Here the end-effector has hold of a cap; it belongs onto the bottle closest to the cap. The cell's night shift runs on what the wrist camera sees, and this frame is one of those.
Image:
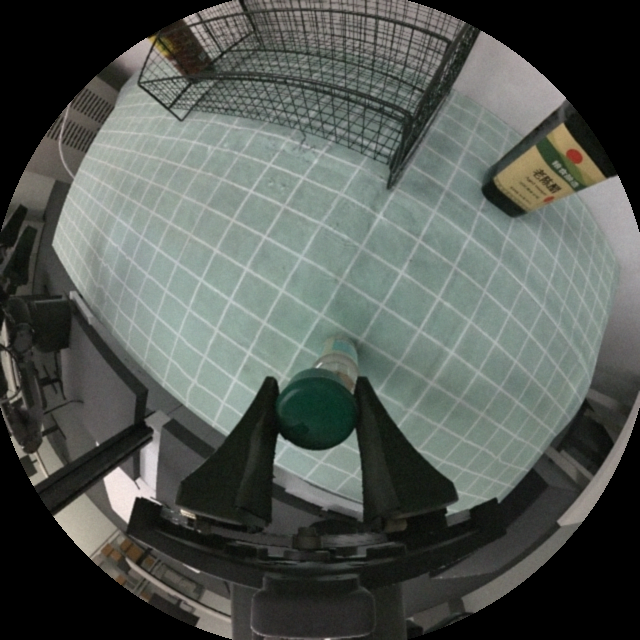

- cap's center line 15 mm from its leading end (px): [315, 411]
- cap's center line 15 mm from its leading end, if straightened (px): [312, 411]
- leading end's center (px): [316, 397]
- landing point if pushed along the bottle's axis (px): [320, 383]
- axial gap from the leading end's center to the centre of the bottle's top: 19.9 mm
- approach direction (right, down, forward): [0.11, -0.10, 0.99]
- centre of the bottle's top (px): [333, 392]
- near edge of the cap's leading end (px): [322, 368]
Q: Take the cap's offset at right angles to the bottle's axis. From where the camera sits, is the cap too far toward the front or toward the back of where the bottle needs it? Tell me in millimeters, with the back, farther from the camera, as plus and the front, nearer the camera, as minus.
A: -4.3 mm
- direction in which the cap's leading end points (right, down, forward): [0.02, -0.09, 1.00]
